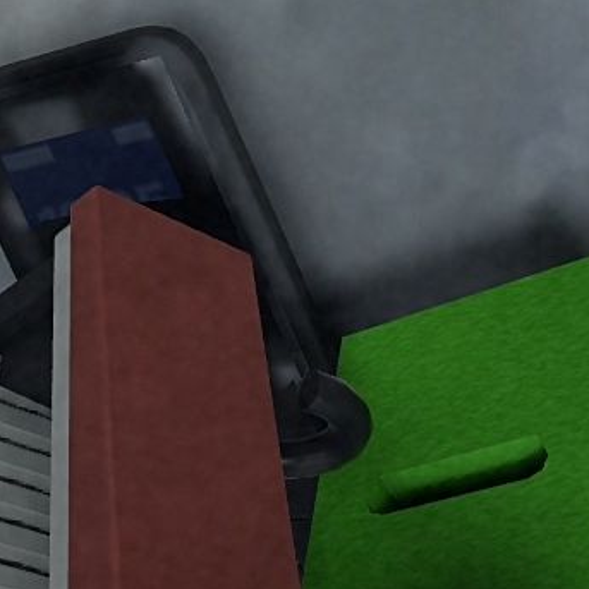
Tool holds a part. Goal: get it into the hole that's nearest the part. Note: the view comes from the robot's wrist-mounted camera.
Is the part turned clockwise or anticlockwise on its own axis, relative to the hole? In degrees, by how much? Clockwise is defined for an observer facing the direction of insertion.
Clockwise, 3.8 degrees
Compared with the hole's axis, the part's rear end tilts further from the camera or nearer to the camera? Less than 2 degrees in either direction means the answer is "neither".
Nearer
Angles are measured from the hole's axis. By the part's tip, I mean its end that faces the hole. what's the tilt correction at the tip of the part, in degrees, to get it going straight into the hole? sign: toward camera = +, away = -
+7.6°
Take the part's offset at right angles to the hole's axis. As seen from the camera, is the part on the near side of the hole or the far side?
far
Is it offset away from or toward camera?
Away
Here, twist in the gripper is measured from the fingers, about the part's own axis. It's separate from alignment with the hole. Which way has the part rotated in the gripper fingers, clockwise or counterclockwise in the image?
Clockwise
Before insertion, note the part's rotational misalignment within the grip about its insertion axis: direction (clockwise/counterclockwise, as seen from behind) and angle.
Clockwise, 2.2°
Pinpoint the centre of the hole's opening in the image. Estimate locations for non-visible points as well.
[454, 476]
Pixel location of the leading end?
[344, 457]
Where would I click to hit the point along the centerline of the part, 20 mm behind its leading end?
[206, 389]
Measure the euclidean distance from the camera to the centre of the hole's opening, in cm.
15.5 cm
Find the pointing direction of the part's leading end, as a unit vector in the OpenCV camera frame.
[0.79, 0.45, 0.43]
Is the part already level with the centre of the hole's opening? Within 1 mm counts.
No
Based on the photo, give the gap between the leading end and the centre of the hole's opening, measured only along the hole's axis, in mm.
7 mm
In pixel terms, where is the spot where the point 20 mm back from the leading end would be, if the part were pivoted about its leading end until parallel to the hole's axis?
[250, 328]
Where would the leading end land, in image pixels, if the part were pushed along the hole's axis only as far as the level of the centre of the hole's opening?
[375, 500]
